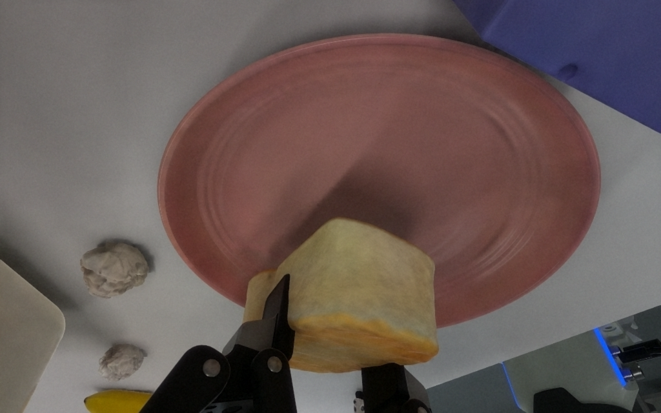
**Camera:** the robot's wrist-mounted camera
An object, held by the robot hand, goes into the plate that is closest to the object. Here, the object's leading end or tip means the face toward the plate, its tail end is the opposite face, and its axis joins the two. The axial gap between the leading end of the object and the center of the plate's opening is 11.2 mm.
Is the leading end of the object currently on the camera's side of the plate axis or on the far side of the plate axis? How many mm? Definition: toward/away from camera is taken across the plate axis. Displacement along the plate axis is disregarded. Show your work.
Leading end at (329, 277), plate at (366, 248)
Gap along the axis ≈ 11.2 mm
Pushed straight in, it lands at (330, 258)
Its miss has a component of 10.8 px away from the camera
Scale that way ≈ 1.2 px/mm
Offset = 10.8 / 1.2 = 9.0 mm
Final answer: Far side, 9.0 mm
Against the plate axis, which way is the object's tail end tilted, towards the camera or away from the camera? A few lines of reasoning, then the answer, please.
If it were straight, the object would be seen about 57° from end-on
It's seen about 66° from end-on
Its tail end leans 66 - 57 = 9° away from the camera, so its leading end points towards the camera
Final answer: Away
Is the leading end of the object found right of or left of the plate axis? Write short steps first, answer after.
Leading end at (329, 277), plate at (366, 248)
Gap along the axis ≈ 11.2 mm
Pushed straight in, it lands at (330, 258)
Its miss has a component of 35.3 px left
Scale that way ≈ 1.98 px/mm
Offset = 35.3 / 1.98 = 17.8 mm
Final answer: Left
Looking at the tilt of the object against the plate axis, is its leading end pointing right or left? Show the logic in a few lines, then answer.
Leading end at (329, 277)
30 mm back along its center line: (318, 340)
If it were straight, that would be at (326, 337)
The difference has a component of 8.6 px left
At about 2.3 px/mm, that's 8.6 / 2.3 = 3.7 mm
Its tail end leans asin(3.7 / 30) = 7° that way, so its leading end points right
Final answer: Right
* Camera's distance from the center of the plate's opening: 16.7 cm
